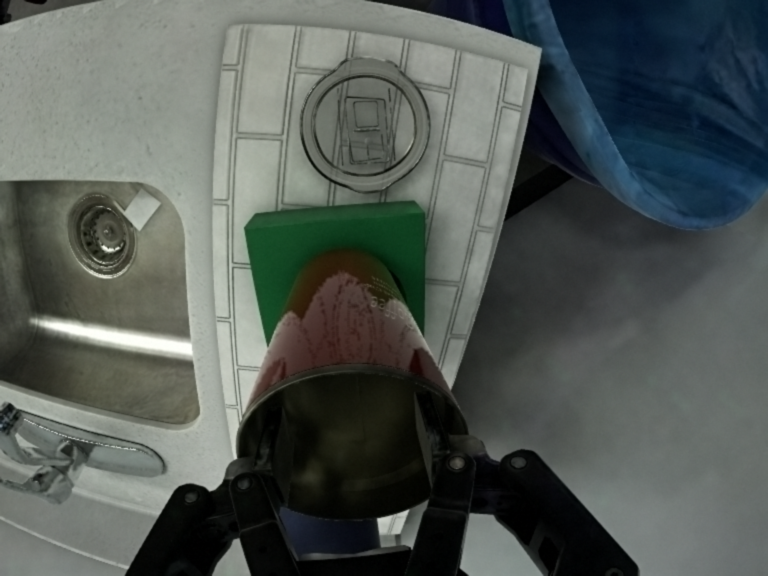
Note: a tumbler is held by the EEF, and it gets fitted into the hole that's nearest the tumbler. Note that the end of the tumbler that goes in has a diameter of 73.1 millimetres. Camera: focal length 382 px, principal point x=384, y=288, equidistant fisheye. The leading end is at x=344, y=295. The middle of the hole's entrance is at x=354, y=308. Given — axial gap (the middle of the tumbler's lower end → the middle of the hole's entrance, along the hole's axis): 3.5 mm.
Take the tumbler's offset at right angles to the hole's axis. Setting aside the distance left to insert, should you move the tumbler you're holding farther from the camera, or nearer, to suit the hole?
Farther
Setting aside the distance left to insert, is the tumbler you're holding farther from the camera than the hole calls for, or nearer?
Nearer
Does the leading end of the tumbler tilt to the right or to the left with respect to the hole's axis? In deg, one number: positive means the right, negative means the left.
0
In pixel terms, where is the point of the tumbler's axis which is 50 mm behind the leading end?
x=346, y=334
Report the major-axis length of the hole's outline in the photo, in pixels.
105 px
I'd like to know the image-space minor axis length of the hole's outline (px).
93 px
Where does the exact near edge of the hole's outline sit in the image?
x=351, y=258
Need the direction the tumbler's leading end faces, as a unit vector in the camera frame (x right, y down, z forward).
[-0.11, -0.41, 0.90]
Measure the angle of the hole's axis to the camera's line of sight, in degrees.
28°
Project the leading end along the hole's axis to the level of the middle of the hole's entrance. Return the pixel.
x=344, y=293
